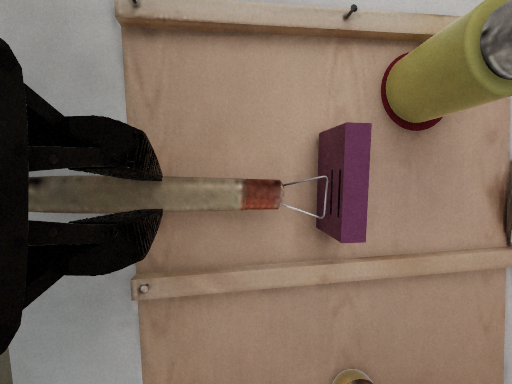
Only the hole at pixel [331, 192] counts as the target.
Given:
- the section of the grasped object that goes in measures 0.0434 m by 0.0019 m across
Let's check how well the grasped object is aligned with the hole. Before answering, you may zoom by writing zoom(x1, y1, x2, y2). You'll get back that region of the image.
zoom(160, 90, 350, 280)
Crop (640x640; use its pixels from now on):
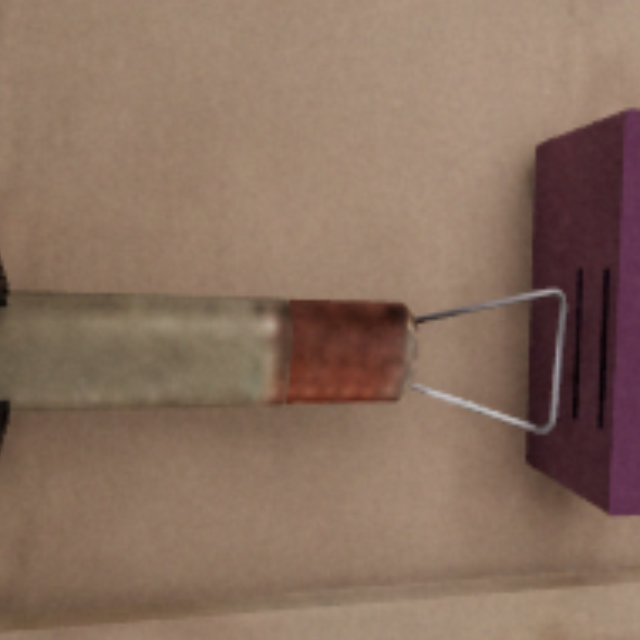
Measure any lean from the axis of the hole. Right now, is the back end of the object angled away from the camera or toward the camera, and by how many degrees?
Toward the camera, 12.4 degrees
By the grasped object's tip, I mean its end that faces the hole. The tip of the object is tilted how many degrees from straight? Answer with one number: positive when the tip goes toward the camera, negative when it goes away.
-12.4°
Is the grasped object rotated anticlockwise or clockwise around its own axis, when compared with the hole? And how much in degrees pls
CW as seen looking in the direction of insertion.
Clockwise, 2.8°
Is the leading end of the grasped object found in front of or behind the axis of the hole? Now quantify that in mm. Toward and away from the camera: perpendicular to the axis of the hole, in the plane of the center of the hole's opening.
Hard to tell from this view: probably between 3.0 mm in front and 7.0 mm behind. I'd look again from closer, or from another side.
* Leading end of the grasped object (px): [561, 362]
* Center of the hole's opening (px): [577, 344]
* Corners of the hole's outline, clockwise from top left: [577, 266], [583, 266], [577, 421], [572, 418]
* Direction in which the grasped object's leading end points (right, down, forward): [0.94, 0.00, 0.34]
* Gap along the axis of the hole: 3.5 mm
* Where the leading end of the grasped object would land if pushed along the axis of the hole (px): [572, 361]
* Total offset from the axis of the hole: 6.5 mm
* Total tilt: 12.4°
